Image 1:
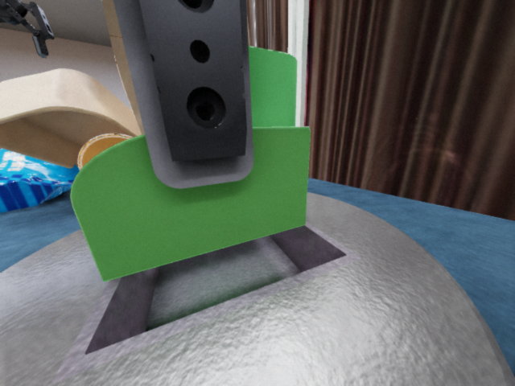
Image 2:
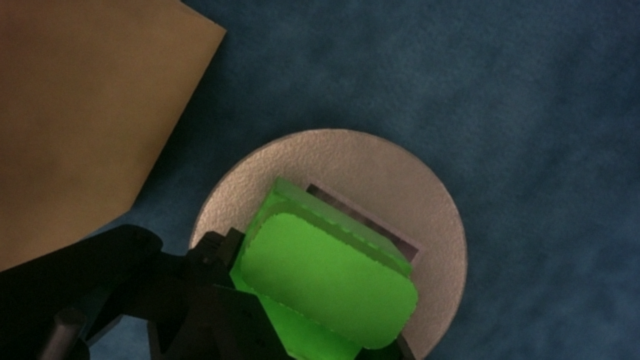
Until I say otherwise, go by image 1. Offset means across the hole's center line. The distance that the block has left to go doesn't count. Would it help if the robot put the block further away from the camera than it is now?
No
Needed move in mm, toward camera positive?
14.6 mm
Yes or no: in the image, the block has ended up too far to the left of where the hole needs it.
Yes
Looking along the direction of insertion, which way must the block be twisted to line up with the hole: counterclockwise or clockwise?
clockwise
